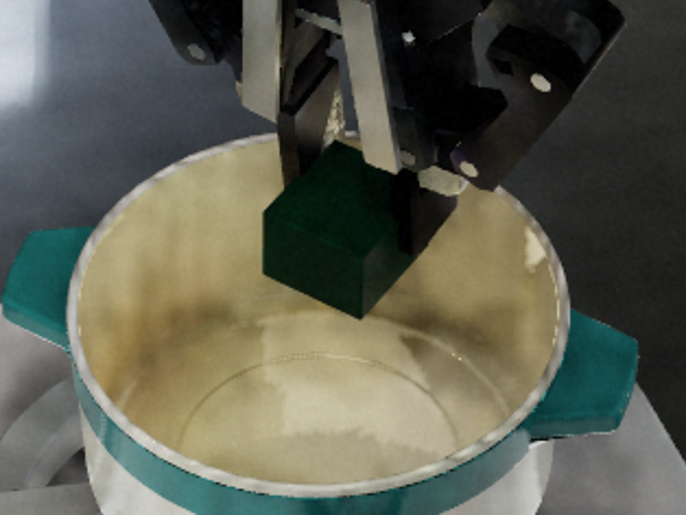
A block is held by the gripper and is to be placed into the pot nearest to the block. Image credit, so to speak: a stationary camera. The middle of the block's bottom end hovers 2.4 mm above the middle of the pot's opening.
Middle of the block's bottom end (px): [345, 260]
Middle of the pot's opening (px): [318, 302]
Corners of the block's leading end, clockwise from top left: [331, 199], [430, 245], [361, 322], [261, 275]
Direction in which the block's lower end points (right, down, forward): [0.00, 0.74, 0.67]
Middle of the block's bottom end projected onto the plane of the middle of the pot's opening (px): [345, 266]
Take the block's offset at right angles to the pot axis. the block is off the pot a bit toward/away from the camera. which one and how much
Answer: away, 12.5 mm
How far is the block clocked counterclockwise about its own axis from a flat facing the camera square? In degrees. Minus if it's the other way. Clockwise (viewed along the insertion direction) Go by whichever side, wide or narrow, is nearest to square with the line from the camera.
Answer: -32
